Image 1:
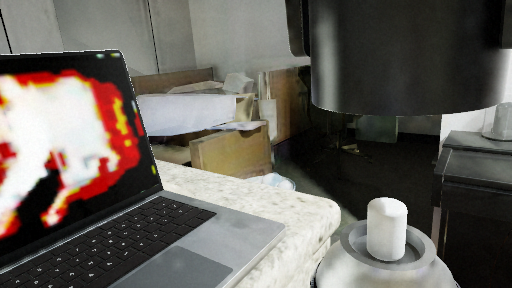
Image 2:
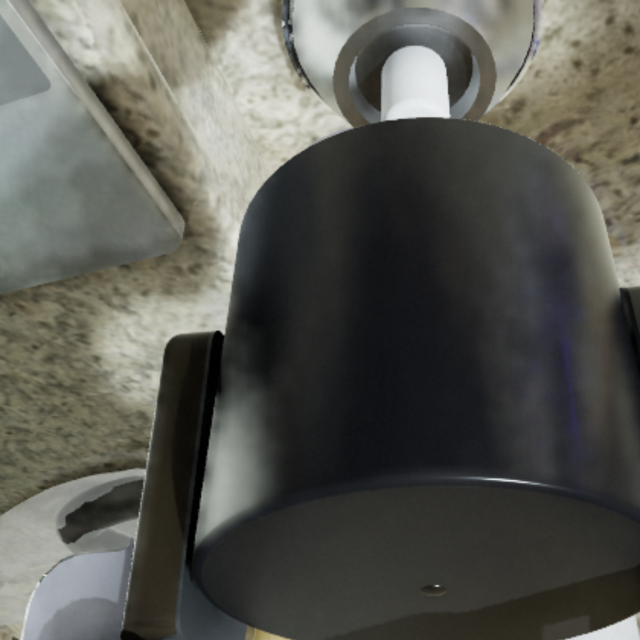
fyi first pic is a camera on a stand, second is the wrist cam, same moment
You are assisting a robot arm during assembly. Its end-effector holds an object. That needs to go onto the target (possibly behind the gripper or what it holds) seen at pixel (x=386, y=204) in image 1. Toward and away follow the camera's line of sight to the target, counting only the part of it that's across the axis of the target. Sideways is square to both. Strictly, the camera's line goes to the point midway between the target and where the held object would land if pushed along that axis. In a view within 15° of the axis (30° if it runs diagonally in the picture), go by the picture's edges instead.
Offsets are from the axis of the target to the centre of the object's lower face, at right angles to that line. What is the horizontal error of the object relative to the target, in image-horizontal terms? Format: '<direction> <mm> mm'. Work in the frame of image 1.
right 1.7 mm
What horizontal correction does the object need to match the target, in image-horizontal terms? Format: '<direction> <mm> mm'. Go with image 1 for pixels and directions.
left 1.7 mm
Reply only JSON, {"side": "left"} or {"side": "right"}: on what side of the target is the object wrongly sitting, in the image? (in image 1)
{"side": "right"}
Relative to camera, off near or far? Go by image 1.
Far
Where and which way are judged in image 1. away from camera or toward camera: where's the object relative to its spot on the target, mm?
away from camera, 3.3 mm
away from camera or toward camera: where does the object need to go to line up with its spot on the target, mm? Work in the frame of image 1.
toward camera, 3.3 mm
